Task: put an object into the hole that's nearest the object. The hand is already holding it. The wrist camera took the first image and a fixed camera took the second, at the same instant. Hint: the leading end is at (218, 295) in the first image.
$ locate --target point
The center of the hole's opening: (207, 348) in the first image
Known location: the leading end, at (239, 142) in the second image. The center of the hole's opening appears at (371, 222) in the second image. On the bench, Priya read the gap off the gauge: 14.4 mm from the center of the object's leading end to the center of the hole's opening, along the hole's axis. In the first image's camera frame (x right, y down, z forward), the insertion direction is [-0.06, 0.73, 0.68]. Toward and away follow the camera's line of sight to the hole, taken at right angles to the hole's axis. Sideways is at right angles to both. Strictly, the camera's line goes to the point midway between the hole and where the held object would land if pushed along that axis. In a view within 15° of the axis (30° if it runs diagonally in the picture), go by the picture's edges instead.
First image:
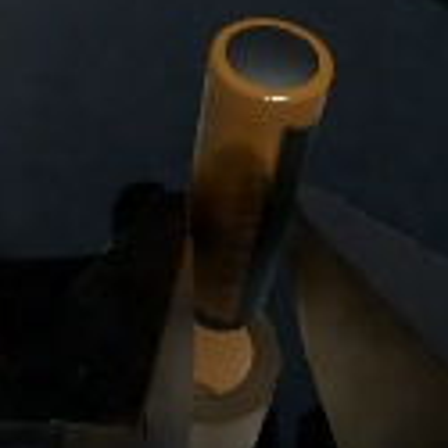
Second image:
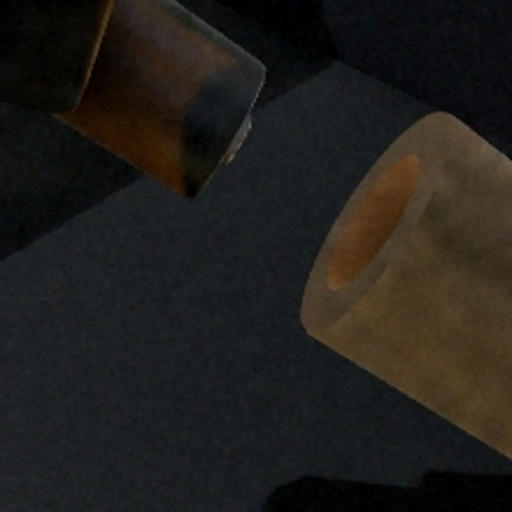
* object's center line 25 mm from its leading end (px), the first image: (240, 195)
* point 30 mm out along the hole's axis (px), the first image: (228, 250)
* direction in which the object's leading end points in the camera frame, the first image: [-0.07, 0.76, 0.65]
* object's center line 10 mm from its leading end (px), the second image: (143, 79)
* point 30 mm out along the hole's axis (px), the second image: (92, 29)
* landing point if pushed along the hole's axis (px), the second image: (362, 227)
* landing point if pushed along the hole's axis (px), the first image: (209, 338)
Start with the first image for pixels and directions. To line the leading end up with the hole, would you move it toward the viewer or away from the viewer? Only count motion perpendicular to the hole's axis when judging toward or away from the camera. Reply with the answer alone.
toward
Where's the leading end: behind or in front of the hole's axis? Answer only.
behind
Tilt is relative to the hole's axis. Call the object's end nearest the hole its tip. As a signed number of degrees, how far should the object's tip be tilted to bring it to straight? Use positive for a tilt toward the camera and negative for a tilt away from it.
-2.3°
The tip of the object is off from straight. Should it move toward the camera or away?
away
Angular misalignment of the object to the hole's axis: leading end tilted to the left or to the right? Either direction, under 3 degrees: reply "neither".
neither
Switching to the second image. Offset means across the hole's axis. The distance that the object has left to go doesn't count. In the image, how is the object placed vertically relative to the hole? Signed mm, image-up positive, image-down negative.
-1 mm
